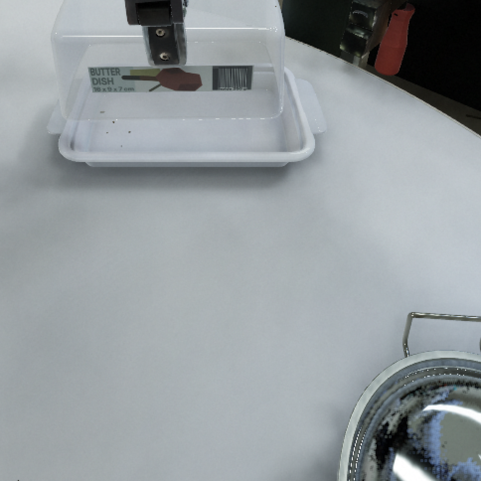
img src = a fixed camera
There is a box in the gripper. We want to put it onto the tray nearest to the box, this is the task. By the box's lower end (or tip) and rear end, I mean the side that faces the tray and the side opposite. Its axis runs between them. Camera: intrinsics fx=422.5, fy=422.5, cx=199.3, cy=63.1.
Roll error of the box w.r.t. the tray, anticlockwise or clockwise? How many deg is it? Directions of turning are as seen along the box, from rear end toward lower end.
0°
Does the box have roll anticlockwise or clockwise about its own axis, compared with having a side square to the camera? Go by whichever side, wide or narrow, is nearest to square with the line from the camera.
Clockwise
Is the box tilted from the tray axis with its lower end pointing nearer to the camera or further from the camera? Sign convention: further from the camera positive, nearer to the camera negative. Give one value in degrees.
4
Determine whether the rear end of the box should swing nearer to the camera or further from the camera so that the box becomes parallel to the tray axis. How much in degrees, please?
4° further
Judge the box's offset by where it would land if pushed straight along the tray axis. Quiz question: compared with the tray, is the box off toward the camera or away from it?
Away from it
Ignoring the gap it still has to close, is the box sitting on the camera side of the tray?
No
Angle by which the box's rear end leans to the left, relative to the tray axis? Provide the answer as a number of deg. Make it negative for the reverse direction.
1
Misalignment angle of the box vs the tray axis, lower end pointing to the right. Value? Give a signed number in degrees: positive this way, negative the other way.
1
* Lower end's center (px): [174, 77]
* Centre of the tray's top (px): [188, 103]
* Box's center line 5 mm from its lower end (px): [174, 71]
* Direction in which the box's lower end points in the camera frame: [0.01, 0.79, 0.62]
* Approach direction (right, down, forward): [0.00, 0.83, 0.56]
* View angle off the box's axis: 50°
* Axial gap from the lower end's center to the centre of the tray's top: 7.5 mm
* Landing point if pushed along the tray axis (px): [174, 85]
